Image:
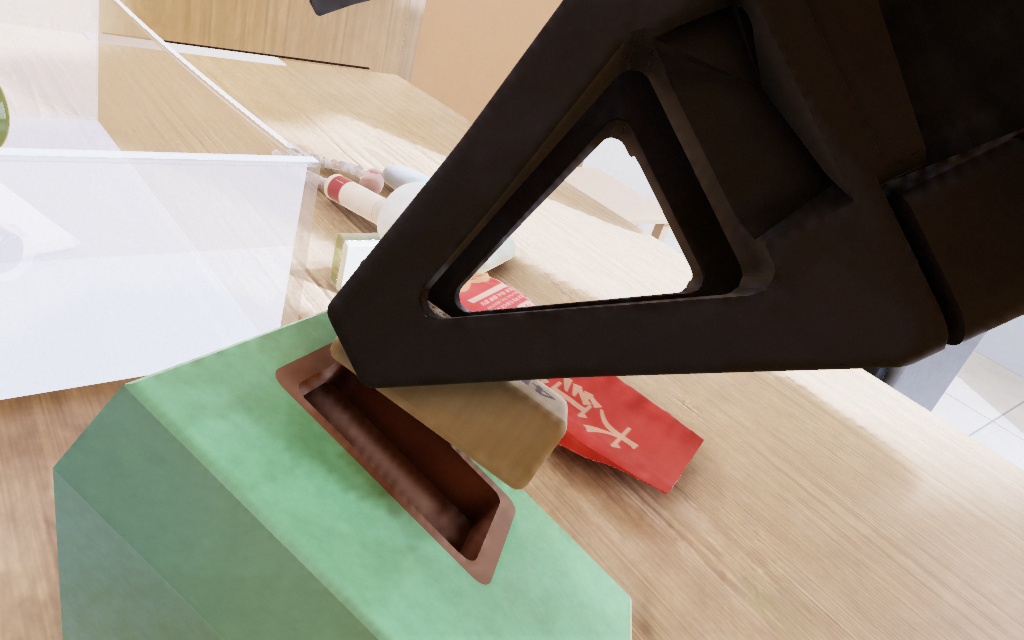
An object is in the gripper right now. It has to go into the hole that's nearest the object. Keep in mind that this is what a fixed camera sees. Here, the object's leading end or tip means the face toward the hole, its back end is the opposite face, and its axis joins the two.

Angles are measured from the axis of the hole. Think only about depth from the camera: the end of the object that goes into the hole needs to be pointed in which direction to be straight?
Away from the camera
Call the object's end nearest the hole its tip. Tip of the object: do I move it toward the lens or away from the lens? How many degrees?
Away from the lens, 8.3°
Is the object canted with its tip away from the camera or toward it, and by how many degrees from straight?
Tip toward the camera, 8.3°
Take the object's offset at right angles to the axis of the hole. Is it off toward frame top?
Yes
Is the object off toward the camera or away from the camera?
away from the camera
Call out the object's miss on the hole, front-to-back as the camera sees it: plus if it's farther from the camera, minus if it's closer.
+2.7 mm
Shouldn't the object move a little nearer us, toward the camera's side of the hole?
Yes
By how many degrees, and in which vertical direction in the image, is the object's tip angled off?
9.9° down
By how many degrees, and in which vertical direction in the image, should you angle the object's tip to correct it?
9.9° up
